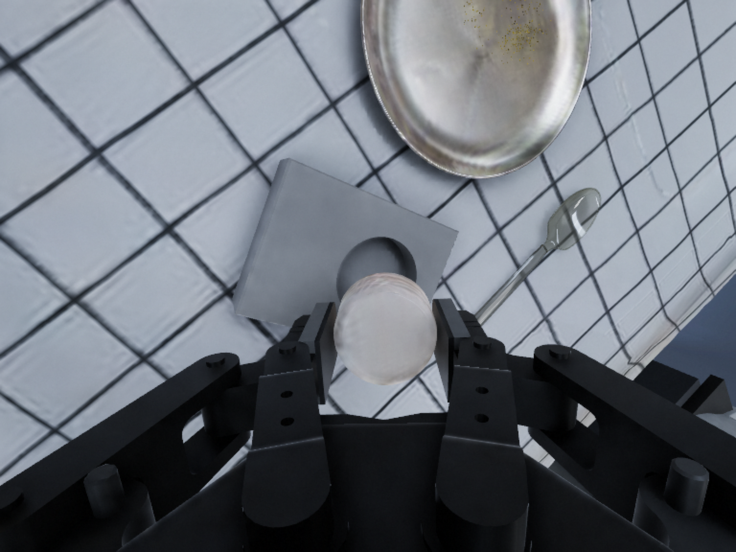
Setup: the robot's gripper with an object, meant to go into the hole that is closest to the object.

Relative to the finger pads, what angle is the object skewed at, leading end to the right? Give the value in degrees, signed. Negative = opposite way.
0.3
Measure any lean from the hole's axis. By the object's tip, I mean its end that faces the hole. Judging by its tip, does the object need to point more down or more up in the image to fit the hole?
down
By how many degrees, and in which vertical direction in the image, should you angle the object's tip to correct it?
3.2° down
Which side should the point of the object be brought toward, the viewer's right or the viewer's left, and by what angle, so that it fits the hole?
The viewer's left, 23.6°
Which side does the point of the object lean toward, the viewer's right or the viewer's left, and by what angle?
The viewer's right, 23.6°
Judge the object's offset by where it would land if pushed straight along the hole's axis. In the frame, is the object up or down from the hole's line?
It's down from the line in the frame.
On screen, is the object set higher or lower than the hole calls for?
lower
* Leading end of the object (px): (384, 318)
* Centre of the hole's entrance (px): (378, 281)
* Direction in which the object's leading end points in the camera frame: [0.04, -0.30, 0.95]
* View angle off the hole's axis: 27.1°
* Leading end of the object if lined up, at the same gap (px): (407, 299)
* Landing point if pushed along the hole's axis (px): (358, 297)
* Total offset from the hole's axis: 12.2 mm
